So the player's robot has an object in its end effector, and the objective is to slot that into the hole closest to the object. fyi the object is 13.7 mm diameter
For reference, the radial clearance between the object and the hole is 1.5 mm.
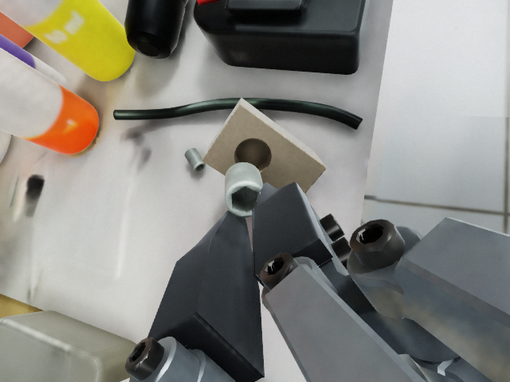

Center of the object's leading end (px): [242, 178]
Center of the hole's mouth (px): [252, 156]
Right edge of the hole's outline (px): [271, 156]
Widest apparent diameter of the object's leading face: 36 px
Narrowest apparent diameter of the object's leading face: 33 px
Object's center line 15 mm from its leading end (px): [245, 197]
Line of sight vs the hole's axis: 16°
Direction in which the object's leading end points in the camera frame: [-0.08, -0.46, 0.88]
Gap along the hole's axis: 22.9 mm
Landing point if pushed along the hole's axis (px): [243, 160]

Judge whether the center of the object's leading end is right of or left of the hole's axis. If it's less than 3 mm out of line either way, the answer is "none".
Left

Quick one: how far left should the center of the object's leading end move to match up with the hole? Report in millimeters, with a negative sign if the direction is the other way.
-4.2

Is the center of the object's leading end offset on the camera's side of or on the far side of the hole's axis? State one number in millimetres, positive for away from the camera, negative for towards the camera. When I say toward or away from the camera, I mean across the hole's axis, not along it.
1.9

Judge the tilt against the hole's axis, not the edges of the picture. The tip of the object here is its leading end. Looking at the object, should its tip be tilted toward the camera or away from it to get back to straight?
away

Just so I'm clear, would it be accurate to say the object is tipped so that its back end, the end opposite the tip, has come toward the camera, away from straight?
No

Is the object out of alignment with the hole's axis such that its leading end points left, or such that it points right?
Left

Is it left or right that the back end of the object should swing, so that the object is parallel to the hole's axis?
Left
